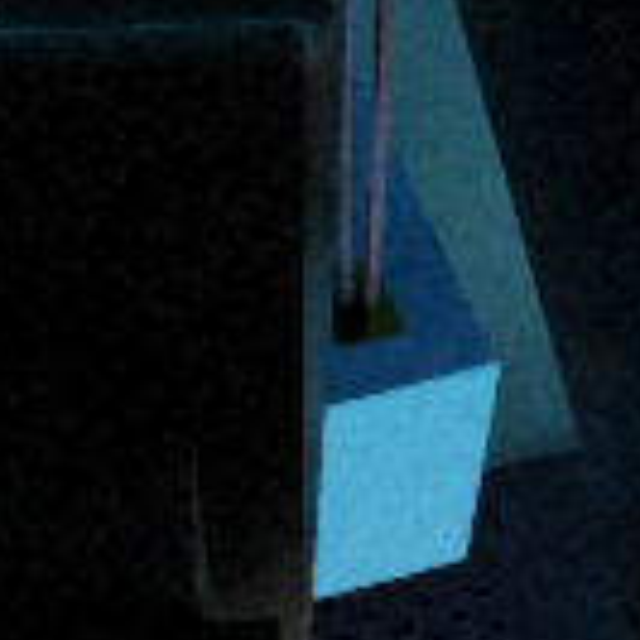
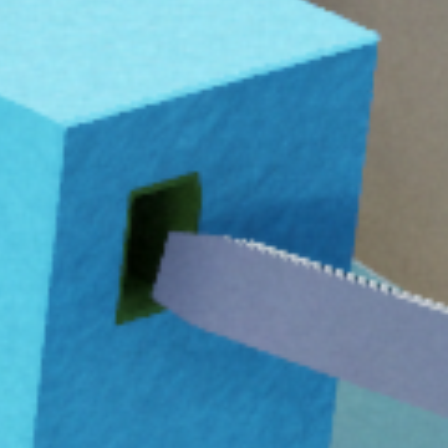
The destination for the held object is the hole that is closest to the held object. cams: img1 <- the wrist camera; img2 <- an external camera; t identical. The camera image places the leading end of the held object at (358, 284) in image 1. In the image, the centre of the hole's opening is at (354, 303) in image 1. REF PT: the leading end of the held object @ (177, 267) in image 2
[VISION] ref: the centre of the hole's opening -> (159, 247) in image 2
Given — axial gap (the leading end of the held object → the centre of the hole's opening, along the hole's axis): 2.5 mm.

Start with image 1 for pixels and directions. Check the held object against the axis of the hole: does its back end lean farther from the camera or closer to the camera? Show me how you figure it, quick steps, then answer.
Leading end at (358, 284)
30 mm back along its center line: (367, 106)
If it were straight, that would be at (365, 86)
The difference has a component of 19.5 px closer to the camera
At about 7.6 px/mm, that's 19.5 / 7.6 = 2.6 mm
Its back end leans asin(2.6 / 30) = 5° that way, so its leading end points farther from the camera
So: Closer
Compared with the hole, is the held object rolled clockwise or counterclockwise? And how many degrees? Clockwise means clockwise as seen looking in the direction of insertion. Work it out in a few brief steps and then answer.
Across its leading end, its midline runs from (338, 283) to (377, 284)
Matched to the hole, that would run from (339, 288) to (376, 279)
So it's rolled about 19° clockwise
So: 19 degrees clockwise
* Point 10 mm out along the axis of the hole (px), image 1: (356, 245)
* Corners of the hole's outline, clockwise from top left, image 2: (133, 197), (199, 178), (186, 297), (120, 316)
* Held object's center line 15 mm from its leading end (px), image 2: (326, 320)
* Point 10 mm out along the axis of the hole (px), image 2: (255, 293)
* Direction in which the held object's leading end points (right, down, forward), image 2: [-0.74, -0.29, 0.60]
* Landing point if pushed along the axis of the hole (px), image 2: (154, 256)
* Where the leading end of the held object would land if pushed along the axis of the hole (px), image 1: (357, 298)
